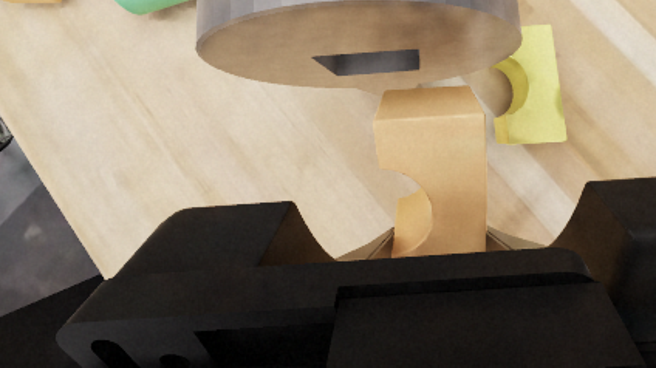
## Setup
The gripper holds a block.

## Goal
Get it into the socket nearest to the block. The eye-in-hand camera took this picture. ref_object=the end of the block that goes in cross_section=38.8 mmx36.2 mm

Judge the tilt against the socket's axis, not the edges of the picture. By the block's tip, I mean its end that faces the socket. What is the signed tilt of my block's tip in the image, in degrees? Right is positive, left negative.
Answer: -2°
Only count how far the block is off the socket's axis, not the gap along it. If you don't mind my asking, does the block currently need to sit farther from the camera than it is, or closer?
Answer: farther
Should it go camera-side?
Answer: No.
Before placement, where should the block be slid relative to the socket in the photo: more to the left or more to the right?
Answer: It should be slid more to the left.
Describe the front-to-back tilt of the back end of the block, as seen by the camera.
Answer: Leaning away from the camera
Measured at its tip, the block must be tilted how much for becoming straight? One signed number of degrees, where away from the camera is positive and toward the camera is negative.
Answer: +27°
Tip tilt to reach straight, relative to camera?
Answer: 27° away from the camera.
